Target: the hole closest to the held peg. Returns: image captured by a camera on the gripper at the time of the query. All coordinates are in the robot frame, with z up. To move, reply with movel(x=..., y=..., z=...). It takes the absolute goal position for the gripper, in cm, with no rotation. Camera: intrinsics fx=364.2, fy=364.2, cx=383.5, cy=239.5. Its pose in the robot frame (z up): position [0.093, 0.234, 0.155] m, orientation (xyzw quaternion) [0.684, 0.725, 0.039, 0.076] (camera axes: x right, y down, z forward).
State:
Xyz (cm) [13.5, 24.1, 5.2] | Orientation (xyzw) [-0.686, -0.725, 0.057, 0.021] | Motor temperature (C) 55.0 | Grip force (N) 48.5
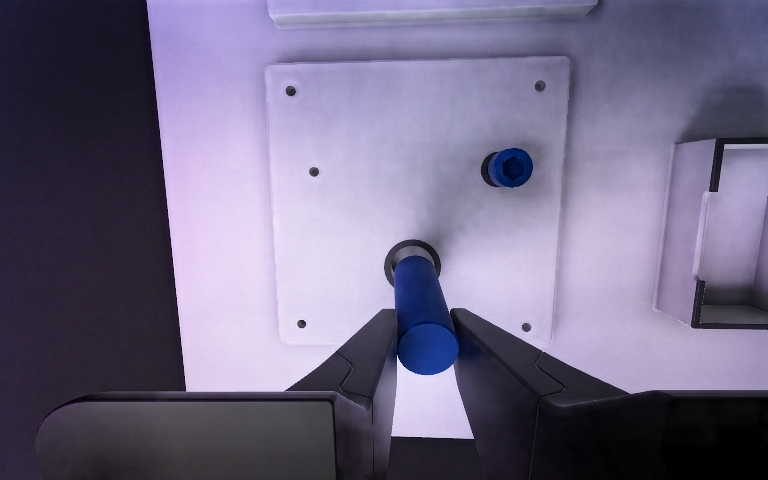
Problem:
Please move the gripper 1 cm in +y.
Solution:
movel(x=13.5, y=25.1, z=5.2)
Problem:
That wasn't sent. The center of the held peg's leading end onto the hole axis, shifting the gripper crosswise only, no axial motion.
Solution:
movel(x=13.3, y=24.0, z=5.2)
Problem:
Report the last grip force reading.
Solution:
48.5 N
